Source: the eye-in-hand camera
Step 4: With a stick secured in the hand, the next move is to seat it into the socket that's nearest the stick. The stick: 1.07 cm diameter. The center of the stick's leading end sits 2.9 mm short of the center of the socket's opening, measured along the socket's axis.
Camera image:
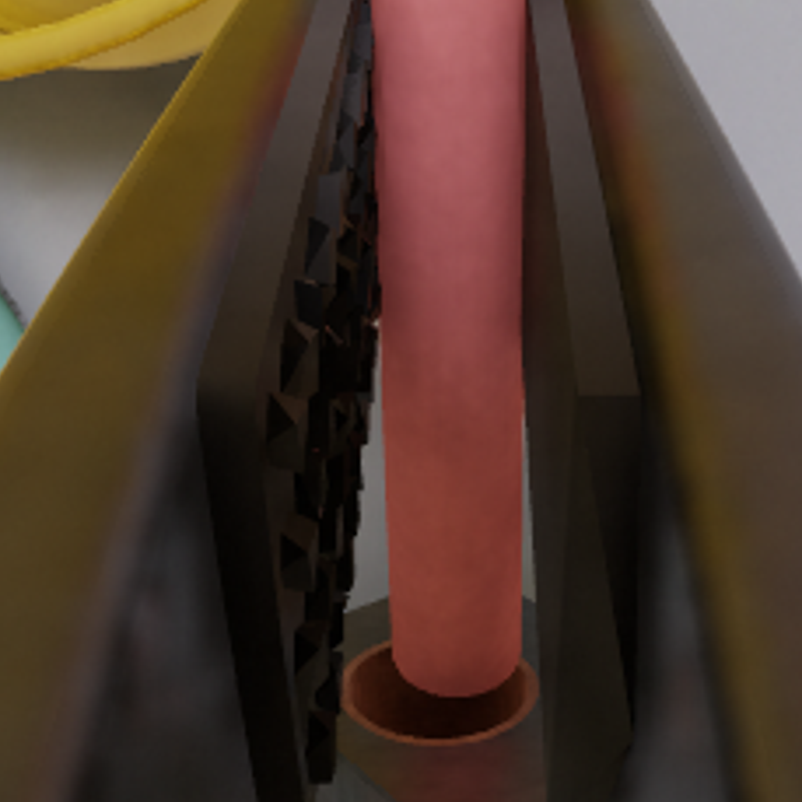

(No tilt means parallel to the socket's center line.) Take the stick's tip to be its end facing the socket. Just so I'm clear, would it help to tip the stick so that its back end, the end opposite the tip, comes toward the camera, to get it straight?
No
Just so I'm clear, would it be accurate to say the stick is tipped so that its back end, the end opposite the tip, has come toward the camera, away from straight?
Yes
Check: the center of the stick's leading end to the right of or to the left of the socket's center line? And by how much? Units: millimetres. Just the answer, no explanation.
1.6 mm right
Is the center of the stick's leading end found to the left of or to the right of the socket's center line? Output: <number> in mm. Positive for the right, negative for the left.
1.6
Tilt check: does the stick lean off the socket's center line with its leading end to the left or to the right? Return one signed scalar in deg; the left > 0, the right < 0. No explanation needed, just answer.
-0.5
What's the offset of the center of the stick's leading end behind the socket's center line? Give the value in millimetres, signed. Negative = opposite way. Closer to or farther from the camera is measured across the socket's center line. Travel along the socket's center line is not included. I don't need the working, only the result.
0.8
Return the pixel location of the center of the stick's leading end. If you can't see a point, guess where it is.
[456, 652]
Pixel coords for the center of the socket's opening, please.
[438, 685]
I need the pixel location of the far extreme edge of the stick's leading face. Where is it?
[455, 608]
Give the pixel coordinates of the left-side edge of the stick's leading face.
[392, 653]
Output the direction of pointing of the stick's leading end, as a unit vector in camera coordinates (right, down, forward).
[0.00, 0.90, 0.44]
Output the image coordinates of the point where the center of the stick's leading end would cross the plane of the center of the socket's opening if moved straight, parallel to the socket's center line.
[456, 680]
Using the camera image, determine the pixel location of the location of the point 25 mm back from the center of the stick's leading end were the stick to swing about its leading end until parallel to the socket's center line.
[455, 379]
